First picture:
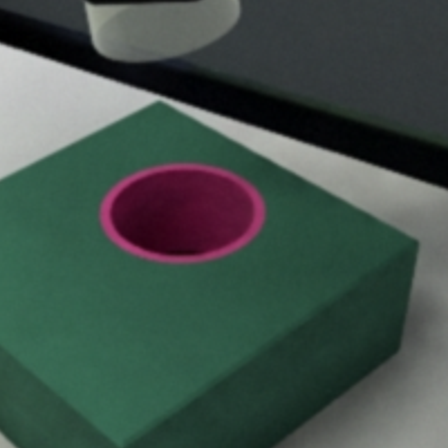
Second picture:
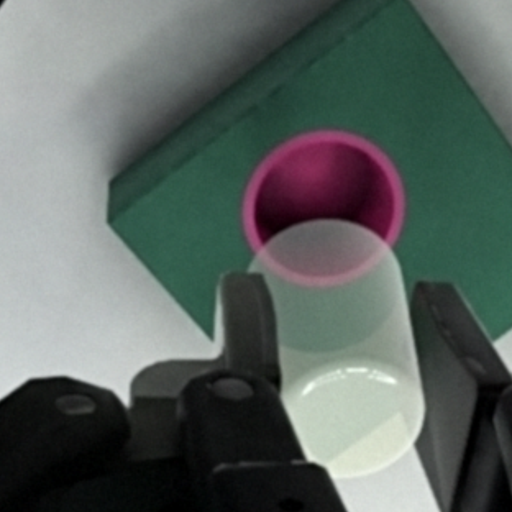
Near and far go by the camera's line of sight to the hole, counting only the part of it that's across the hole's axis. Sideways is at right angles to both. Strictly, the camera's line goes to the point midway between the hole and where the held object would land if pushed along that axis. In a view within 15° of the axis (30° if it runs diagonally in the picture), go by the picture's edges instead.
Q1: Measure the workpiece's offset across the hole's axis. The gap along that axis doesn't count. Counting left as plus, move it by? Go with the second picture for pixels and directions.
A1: -6.7 mm
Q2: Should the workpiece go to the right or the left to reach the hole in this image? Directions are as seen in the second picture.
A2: The right
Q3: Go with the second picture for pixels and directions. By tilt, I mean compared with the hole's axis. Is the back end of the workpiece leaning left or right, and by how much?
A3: Left, 7°
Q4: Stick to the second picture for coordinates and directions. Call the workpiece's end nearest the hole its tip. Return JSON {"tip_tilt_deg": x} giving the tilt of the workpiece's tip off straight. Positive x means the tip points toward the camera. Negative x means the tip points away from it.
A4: {"tip_tilt_deg": 8}
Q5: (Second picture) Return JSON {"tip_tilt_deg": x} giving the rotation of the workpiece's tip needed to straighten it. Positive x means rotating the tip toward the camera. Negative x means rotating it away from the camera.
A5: {"tip_tilt_deg": -8}
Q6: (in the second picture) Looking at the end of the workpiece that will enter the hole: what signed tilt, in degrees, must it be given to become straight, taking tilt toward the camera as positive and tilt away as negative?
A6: -8°
